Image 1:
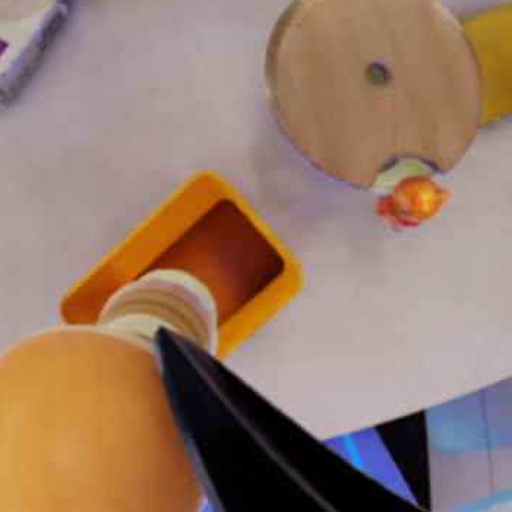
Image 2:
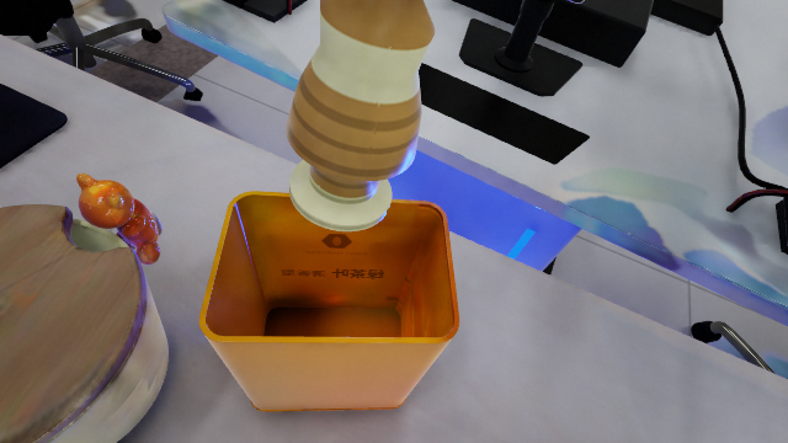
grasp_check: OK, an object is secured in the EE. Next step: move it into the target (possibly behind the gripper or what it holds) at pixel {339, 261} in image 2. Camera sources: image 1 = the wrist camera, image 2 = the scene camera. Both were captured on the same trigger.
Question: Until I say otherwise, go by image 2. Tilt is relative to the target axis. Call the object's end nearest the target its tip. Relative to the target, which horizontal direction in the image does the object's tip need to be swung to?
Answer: Right

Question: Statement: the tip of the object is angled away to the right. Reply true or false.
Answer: false

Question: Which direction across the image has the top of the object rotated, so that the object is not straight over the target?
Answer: Right

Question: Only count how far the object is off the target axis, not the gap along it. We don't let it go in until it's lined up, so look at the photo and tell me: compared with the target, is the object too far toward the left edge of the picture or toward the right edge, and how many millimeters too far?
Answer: Toward the left edge, 1 mm

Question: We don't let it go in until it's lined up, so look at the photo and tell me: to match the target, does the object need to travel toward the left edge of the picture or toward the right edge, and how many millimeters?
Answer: Toward the right edge, 1 mm

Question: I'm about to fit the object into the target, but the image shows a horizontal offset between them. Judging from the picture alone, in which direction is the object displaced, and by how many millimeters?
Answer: Left, 1 mm.

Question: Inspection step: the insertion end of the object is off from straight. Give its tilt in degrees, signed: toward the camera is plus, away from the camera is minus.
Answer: 7°

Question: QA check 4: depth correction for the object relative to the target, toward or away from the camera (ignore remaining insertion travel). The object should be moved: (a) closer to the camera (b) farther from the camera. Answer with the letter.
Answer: a
